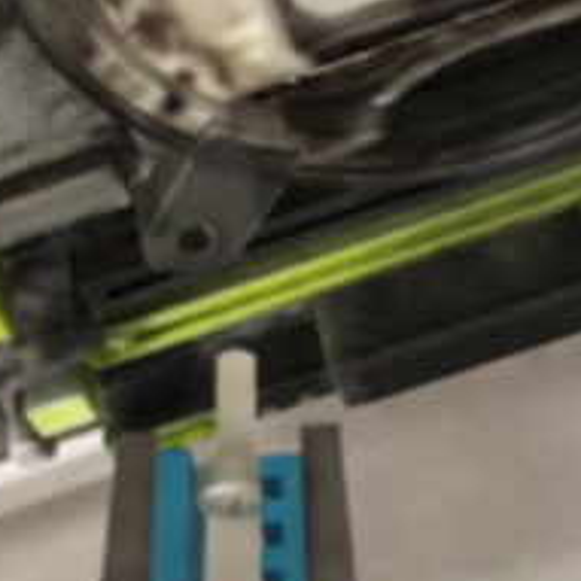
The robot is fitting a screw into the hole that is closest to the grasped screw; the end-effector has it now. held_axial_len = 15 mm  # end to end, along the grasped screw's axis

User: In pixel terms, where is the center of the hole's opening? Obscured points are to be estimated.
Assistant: (195, 242)
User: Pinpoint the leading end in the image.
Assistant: (236, 356)
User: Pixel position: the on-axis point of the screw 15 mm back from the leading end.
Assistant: (235, 505)
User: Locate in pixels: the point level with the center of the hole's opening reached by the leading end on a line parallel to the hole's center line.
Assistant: (215, 229)
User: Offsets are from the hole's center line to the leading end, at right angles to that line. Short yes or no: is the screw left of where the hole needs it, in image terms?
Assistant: No
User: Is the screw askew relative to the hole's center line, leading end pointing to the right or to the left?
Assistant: Right
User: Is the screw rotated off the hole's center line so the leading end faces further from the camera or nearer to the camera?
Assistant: Nearer
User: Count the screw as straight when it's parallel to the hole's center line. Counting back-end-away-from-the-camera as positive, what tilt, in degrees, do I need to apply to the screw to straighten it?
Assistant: -8 degrees
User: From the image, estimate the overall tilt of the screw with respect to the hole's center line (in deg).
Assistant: 12 deg
